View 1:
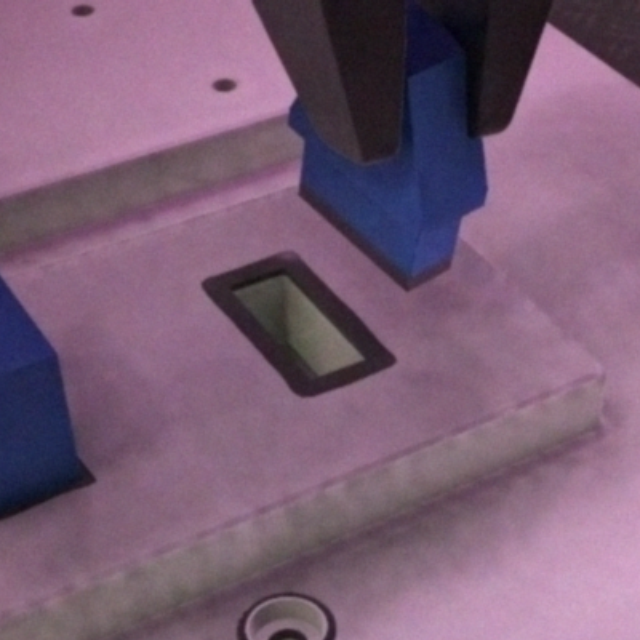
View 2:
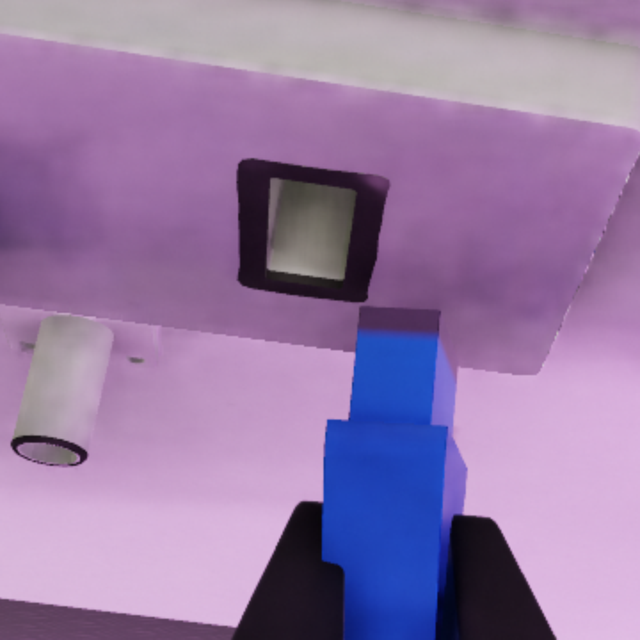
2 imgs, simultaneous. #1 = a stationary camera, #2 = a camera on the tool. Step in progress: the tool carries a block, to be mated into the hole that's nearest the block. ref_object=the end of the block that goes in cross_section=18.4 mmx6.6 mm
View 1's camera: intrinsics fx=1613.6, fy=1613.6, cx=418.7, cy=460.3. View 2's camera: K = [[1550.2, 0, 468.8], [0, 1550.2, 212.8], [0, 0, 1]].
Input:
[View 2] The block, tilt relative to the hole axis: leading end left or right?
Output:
left
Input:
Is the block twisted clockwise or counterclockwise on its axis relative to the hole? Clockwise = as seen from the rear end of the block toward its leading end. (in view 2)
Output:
counterclockwise
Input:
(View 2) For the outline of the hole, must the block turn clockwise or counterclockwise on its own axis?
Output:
clockwise
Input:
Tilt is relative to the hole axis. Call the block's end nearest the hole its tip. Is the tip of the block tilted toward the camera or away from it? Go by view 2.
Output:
toward
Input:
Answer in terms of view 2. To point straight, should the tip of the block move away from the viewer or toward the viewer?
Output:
away
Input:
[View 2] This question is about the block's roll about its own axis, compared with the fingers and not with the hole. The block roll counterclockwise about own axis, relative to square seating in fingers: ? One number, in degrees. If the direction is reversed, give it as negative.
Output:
14
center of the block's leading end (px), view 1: (373, 231)
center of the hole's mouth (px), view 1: (297, 321)
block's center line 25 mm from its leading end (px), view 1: (406, 44)
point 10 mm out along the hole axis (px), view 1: (293, 246)
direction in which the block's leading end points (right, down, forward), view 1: [-0.15, 0.63, 0.76]
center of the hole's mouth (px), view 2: (308, 237)
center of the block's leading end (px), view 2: (412, 335)
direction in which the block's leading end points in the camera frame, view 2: [0.07, -0.95, 0.31]
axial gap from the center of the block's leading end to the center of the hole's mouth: 8.2 mm
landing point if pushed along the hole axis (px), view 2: (422, 250)
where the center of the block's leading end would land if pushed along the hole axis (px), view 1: (373, 291)
